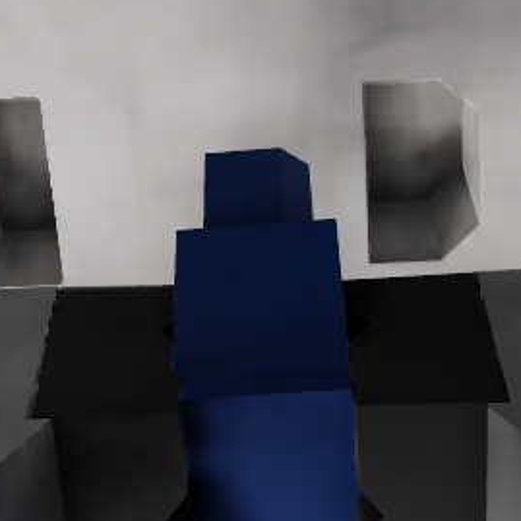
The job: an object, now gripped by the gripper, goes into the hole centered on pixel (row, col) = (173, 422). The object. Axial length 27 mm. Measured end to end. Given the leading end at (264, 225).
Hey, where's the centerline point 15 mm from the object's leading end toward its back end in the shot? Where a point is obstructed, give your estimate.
(269, 365)

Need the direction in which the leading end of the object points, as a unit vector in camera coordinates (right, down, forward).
[0.03, -0.56, 0.83]

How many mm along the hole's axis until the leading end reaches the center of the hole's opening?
11.6 mm

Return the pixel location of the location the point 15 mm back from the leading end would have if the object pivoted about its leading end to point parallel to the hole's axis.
(268, 334)

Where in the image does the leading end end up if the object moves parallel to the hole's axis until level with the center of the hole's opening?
(262, 157)

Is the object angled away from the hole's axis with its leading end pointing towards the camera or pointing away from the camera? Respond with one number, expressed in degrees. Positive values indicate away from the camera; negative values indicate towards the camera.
-12

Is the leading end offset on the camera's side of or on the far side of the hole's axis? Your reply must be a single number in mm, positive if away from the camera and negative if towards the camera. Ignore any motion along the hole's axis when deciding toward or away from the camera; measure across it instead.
-3.6

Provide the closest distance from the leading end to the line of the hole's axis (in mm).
14.5
